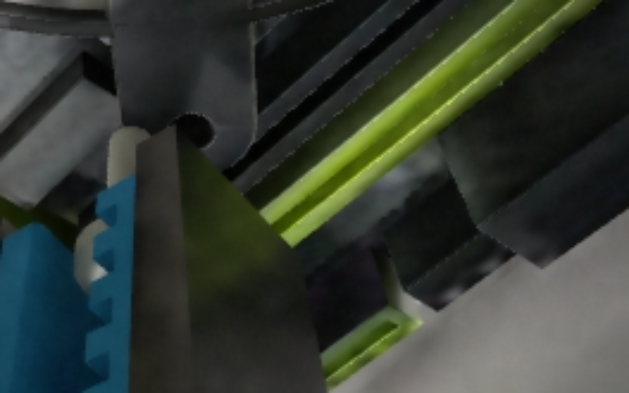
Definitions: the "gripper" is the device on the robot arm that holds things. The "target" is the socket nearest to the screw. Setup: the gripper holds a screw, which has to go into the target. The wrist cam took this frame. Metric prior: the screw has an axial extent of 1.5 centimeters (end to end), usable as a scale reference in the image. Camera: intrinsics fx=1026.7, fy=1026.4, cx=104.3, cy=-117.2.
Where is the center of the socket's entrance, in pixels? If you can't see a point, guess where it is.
[190, 133]
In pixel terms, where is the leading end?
[131, 140]
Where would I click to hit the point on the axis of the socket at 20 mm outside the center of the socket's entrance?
[220, 327]
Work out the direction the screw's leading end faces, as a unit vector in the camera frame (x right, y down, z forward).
[0.04, -0.49, 0.87]
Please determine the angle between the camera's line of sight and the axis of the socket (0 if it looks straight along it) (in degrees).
43°
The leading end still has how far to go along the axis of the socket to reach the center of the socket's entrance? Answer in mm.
0 mm
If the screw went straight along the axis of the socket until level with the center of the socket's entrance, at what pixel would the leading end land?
[131, 136]
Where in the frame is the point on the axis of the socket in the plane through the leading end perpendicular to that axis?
[190, 137]
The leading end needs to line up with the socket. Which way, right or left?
Right
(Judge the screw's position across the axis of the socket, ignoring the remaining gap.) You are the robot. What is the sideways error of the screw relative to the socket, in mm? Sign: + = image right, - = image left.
-5 mm
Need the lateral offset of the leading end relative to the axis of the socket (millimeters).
5 mm
